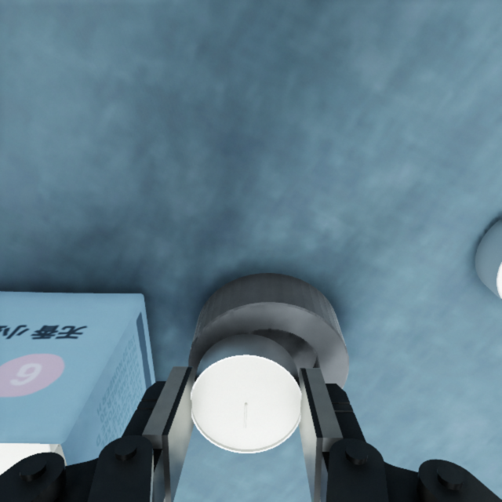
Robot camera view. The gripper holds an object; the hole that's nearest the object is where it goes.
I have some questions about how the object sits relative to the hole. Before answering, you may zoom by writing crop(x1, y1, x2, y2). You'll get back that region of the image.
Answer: crop(110, 260, 350, 500)
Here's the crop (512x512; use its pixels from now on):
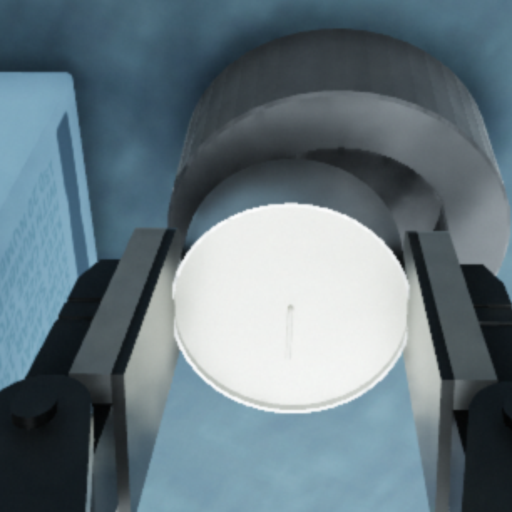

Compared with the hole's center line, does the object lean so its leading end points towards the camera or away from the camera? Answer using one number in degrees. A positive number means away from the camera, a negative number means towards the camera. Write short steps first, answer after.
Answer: Leading end at (293, 256)
10 mm back along its center line: (291, 292)
If it were straight, that would be at (291, 301)
The difference has a component of 8.4 px towards the camera
At about 4.49 px/mm, that's 8.4 / 4.49 = 1.9 mm
Its rear end leans asin(1.9 / 10) = 11° that way, so its leading end points away from the camera
Answer: 11

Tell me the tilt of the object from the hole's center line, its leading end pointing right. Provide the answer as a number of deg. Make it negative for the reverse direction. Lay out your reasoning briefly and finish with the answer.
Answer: Leading end at (293, 256)
10 mm back along its center line: (291, 292)
If it were straight, that would be at (291, 301)
The difference has a component of 0.2 px right
At about 6.12 px/mm, that's 0.2 / 6.12 = 0.0 mm
Its rear end leans asin(0.0 / 10) = 0° that way
Answer: 0

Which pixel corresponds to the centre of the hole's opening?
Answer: (338, 237)

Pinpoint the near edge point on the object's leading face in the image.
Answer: (292, 157)

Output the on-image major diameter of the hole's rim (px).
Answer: 220 px

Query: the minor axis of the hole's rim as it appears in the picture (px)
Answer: 168 px

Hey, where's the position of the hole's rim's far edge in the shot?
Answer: (336, 316)

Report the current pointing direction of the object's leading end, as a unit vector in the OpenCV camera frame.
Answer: [0.02, -0.25, 0.97]

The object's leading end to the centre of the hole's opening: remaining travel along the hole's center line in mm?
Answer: 5.1 mm

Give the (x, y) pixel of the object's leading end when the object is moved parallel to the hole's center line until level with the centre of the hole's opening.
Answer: (294, 235)

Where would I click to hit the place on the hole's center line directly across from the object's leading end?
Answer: (338, 258)
